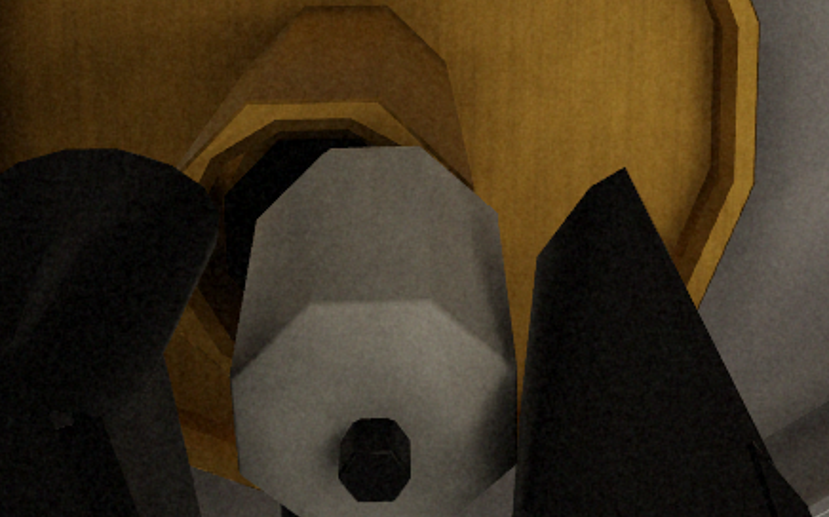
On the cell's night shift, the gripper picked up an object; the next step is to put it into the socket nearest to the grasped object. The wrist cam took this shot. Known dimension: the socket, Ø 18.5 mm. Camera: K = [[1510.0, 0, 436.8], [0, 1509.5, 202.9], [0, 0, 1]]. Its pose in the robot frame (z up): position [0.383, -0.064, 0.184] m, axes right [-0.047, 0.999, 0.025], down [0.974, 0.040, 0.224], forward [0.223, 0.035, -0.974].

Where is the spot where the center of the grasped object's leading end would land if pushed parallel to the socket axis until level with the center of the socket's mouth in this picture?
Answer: (380, 220)
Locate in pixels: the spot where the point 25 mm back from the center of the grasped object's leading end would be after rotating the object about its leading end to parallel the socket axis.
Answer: (373, 353)
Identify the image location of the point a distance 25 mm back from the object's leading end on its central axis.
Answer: (375, 456)
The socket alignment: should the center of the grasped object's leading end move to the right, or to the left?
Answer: left
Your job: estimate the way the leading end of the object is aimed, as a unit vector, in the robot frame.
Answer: [-0.24, -0.01, -0.97]
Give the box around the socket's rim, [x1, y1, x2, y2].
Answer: [185, 126, 448, 379]
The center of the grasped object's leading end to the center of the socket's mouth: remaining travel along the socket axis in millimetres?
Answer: 5.3 mm
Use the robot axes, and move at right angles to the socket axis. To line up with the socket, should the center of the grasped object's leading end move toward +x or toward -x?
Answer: +x
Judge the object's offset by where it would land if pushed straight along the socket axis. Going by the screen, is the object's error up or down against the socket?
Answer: The error is up on the screen.
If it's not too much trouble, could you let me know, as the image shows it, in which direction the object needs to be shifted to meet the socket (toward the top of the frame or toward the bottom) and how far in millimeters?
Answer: Toward the bottom of the frame, 2.6 mm
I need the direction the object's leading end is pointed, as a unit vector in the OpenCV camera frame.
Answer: [-0.02, -0.46, 0.89]
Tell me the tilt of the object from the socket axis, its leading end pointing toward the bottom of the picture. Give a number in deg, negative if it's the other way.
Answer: -14
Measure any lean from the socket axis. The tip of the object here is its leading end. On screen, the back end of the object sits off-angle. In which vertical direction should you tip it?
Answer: Up
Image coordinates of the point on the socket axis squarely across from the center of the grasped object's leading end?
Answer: (313, 274)
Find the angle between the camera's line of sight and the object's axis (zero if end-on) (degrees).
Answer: 28°
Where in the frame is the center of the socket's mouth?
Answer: (317, 254)
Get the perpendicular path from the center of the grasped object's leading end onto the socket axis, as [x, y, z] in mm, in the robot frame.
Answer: [2.8, -4.5, 0.0]
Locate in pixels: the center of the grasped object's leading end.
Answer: (379, 238)
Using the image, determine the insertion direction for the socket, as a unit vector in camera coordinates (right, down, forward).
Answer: [-0.02, -0.22, 0.97]
